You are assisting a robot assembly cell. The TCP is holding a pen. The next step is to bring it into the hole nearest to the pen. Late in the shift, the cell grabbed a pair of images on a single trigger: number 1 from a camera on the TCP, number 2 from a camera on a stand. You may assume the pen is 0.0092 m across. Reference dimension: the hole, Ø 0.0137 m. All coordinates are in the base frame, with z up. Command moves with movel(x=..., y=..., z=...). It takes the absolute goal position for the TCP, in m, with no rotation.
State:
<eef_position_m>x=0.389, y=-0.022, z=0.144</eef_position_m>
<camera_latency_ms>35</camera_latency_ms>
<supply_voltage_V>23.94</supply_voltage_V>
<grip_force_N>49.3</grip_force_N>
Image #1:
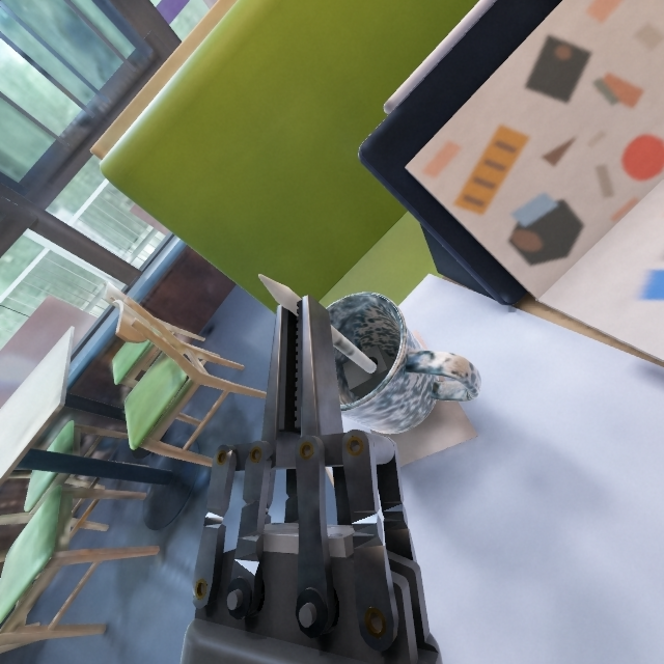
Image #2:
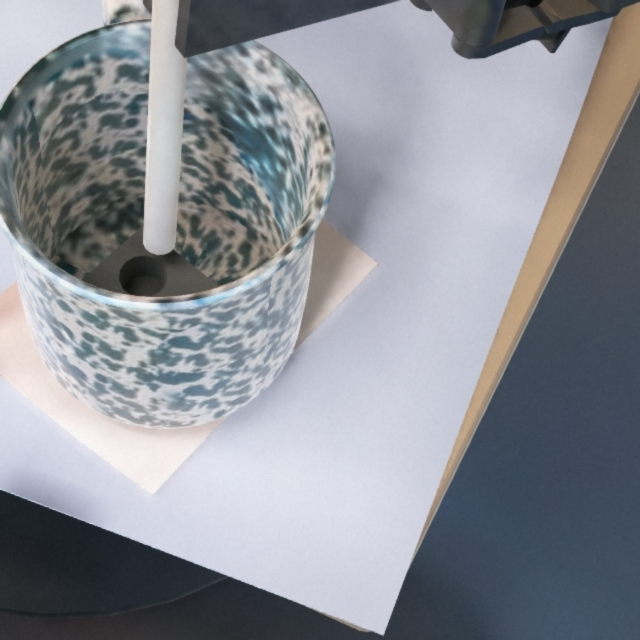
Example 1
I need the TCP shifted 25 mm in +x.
movel(x=0.414, y=-0.022, z=0.144)
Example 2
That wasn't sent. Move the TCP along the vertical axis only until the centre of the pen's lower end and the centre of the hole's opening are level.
movel(x=0.389, y=-0.022, z=0.139)
